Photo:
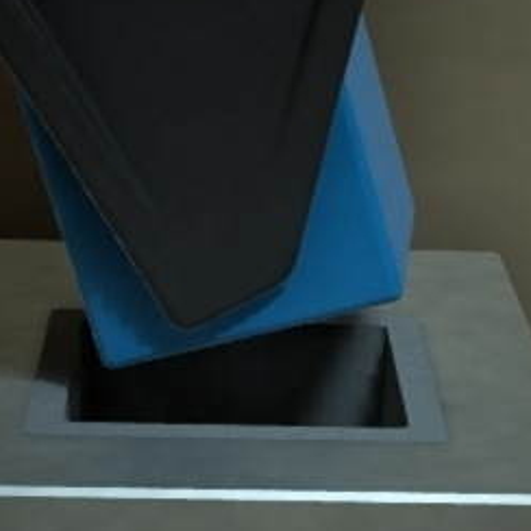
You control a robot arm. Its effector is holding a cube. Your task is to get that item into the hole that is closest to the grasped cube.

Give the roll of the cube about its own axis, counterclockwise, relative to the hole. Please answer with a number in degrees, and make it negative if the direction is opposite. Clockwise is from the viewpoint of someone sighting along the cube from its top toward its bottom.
-7

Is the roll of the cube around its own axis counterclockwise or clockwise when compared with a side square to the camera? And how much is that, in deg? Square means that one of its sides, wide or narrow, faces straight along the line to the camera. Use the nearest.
Clockwise, 10°

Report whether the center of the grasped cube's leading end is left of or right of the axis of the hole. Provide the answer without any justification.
Right

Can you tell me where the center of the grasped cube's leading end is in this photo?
(268, 289)

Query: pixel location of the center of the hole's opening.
(236, 370)

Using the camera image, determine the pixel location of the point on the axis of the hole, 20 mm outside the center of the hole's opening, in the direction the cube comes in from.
(241, 175)

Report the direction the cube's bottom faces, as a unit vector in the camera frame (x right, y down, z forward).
[0.25, 0.93, 0.27]

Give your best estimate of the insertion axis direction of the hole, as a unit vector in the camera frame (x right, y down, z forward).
[-0.05, 0.96, 0.26]

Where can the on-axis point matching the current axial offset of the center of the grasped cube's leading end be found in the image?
(238, 290)

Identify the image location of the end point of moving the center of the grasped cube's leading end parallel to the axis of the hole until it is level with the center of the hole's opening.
(266, 368)
